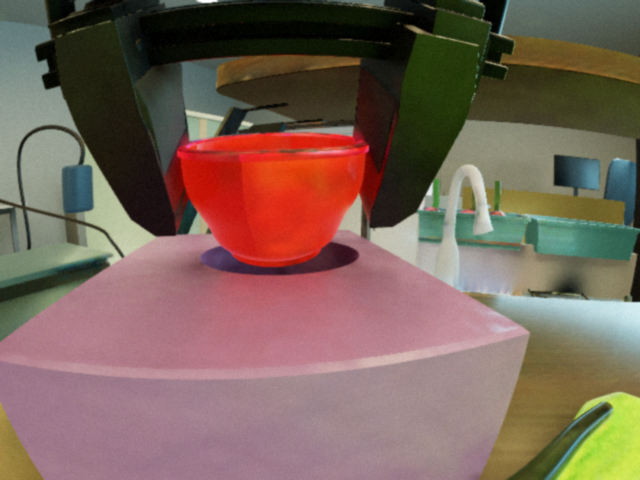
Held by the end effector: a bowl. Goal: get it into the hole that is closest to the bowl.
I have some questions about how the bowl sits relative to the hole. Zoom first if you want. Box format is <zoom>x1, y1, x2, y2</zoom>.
<zoom>80, 20, 400, 340</zoom>
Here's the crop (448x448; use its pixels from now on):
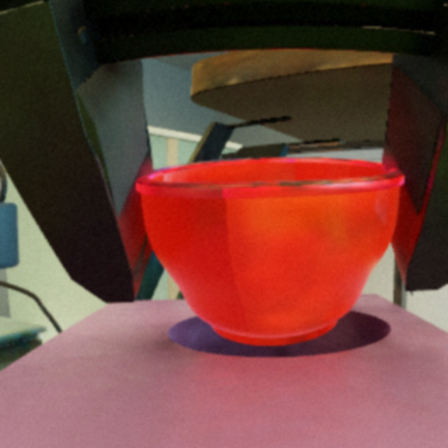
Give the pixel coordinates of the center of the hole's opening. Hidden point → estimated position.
[279, 325]
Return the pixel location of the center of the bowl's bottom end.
[274, 315]
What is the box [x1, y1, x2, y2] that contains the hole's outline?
[168, 306, 390, 357]
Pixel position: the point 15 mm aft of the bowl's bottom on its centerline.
[271, 240]
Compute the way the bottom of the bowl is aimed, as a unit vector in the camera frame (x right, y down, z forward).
[-0.02, 0.92, 0.39]
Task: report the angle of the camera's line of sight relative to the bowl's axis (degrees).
66
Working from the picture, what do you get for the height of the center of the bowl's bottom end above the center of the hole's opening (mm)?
2.7
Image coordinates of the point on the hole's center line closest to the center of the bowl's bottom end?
[279, 312]
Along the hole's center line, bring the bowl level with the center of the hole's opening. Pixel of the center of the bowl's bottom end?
[274, 329]
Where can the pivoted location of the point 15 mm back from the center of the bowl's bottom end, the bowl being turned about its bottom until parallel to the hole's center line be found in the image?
[273, 238]
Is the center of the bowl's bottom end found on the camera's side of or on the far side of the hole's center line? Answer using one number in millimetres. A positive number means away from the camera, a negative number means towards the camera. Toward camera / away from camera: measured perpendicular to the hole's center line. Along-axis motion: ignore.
-3.3
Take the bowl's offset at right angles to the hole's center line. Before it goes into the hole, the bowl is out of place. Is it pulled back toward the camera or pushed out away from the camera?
Pulled back
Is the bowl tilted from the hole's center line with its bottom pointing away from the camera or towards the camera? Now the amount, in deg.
13° away
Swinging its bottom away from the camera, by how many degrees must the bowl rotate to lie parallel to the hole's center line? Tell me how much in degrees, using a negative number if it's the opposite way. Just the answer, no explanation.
-13
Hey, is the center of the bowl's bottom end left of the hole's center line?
Yes
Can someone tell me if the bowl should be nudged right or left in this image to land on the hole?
It should be nudged right.
